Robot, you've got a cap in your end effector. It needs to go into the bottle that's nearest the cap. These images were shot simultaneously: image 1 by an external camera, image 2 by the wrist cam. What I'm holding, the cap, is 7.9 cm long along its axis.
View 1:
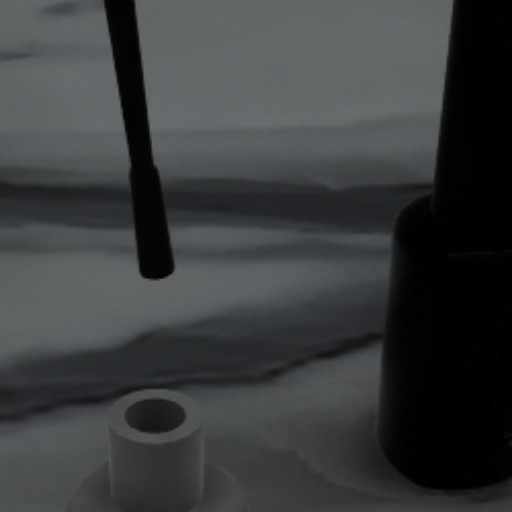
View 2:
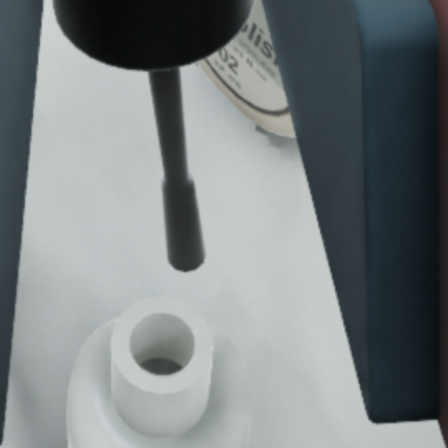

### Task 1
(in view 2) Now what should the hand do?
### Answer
Swing the cap's top 6° right and 3° closer to the camera, pivoting on its bottom. Shift the cap 2.0 mm left. Then guide it straight in.
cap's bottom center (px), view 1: [157, 269]
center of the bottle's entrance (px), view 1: [155, 415]
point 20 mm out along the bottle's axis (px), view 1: [151, 262]
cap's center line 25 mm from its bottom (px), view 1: [126, 55]
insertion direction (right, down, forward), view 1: [0.01, 0.79, 0.62]
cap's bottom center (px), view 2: [186, 254]
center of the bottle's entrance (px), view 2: [162, 343]
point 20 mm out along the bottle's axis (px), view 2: [166, 247]
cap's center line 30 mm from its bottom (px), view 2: [162, 56]
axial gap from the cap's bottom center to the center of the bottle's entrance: 18.0 mm
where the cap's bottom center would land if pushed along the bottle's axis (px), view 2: [180, 340]
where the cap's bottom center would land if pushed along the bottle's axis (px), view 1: [160, 405]
